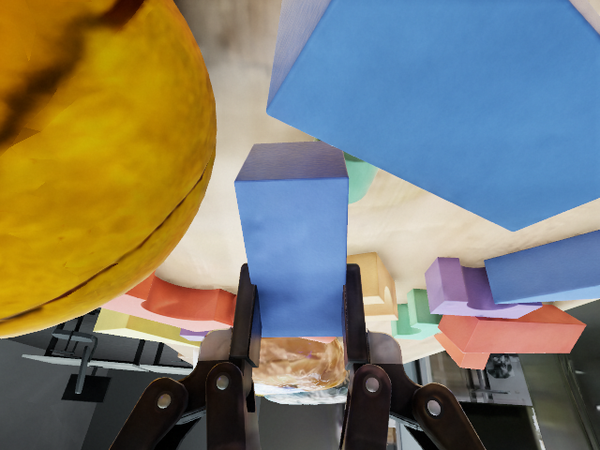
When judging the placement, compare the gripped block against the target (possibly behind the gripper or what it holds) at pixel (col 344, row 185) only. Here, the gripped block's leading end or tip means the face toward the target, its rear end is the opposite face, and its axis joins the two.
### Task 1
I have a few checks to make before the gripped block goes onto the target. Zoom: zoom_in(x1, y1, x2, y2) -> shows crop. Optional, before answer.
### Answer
zoom_in(200, 40, 450, 290)
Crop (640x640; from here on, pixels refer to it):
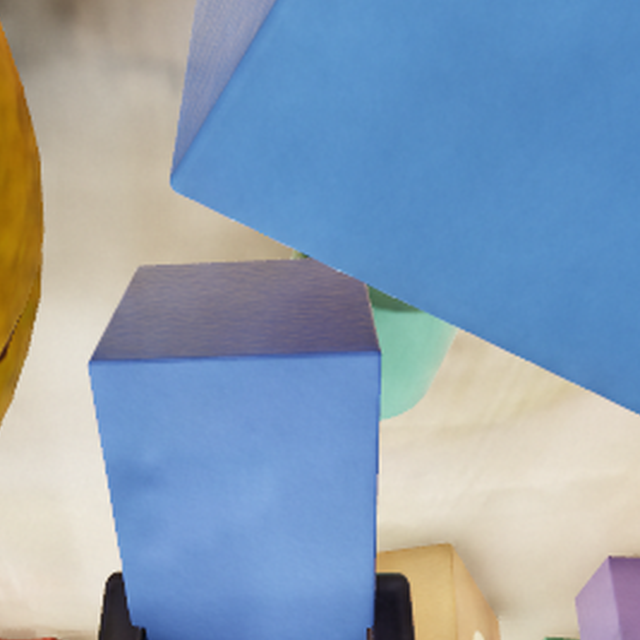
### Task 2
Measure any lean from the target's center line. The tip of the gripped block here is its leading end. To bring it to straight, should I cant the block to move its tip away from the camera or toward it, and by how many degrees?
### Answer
Tip toward the camera, 27°
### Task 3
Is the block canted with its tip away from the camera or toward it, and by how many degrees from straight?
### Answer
Tip away from the camera, 27°
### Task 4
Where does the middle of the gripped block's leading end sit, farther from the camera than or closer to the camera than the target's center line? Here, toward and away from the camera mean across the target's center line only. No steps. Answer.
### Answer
closer
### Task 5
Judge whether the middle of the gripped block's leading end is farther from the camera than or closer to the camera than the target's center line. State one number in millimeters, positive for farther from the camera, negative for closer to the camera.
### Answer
-2.2
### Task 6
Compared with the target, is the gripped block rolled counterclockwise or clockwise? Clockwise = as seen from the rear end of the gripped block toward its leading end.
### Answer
counterclockwise
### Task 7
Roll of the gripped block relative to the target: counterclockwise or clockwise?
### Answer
counterclockwise
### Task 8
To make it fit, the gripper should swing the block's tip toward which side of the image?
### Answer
Right
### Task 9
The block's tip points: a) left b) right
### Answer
a
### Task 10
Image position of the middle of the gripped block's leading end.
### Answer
(259, 458)
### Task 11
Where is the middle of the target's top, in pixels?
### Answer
(371, 372)
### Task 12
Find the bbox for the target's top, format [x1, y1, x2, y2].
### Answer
[329, 312, 423, 423]
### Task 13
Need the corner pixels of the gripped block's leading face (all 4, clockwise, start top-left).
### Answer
(136, 264), (361, 254), (356, 609), (182, 612)
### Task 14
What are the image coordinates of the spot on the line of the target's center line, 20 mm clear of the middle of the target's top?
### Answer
(372, 458)
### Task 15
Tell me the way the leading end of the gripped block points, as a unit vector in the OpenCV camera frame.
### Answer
[0.04, -0.53, 0.85]
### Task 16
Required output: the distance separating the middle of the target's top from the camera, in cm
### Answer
16.6 cm
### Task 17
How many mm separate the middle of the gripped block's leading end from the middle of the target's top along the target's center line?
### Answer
21.9 mm
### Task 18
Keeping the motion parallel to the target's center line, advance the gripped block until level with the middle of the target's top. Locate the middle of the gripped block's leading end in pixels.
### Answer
(265, 364)
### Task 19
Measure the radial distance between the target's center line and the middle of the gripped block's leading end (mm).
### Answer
21.1
